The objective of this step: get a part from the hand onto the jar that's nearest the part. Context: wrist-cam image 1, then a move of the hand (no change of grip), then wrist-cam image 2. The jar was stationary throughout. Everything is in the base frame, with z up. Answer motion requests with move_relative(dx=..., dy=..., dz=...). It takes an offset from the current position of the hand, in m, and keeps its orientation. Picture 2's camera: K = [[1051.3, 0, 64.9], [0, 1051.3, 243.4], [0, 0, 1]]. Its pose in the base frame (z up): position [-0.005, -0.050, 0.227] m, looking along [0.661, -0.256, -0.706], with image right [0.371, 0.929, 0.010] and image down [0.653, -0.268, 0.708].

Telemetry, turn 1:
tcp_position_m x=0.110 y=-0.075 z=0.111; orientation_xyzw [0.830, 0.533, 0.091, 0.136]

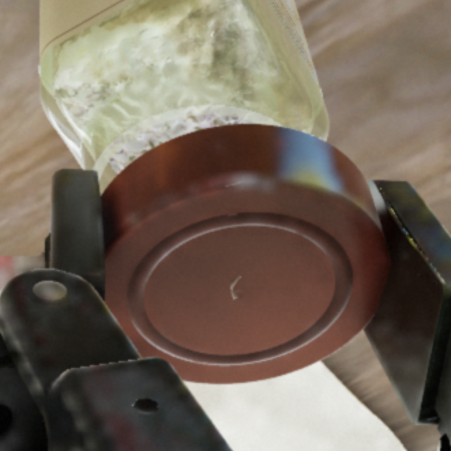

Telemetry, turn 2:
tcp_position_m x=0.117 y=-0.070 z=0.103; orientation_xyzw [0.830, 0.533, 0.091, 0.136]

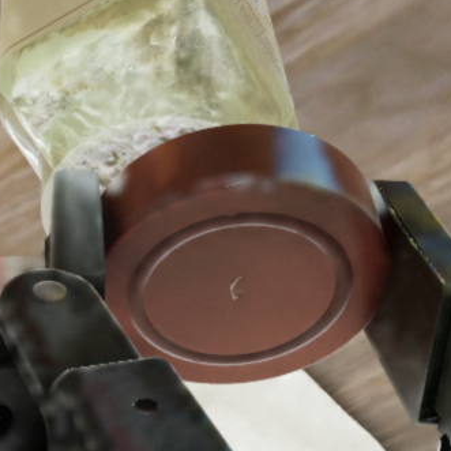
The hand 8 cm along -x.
move_relative(dx=-0.080, dy=0.000, dz=0.000)

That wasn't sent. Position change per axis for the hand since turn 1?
x=0.007 y=0.005 z=-0.008
